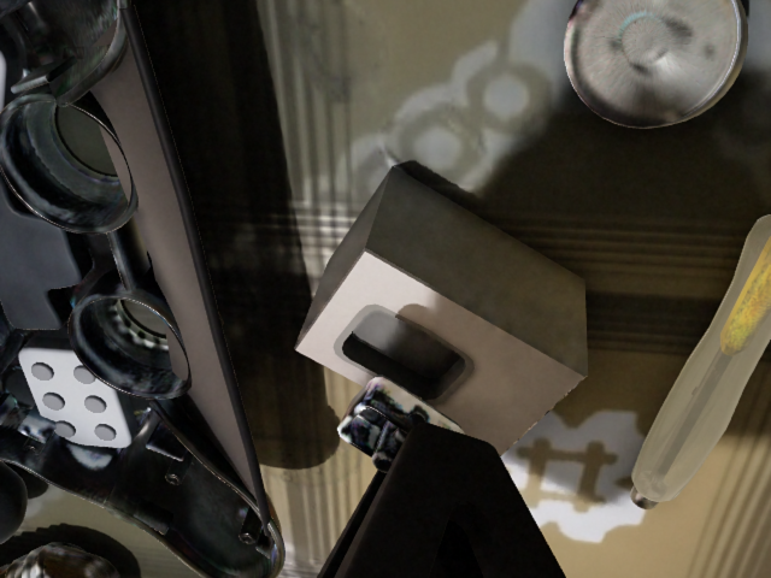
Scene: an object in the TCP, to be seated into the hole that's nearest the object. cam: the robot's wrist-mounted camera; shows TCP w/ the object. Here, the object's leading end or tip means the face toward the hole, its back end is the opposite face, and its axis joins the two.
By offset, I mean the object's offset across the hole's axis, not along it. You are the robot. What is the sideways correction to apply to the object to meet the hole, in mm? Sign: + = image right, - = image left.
-3 mm

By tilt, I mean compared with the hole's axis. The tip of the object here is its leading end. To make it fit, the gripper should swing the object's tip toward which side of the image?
Left

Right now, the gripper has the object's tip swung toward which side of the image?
Right

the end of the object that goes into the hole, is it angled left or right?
right

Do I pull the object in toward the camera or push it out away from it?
Push it out away from the camera, 4 mm.

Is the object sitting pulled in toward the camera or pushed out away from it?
Pulled in toward the camera, 4 mm.
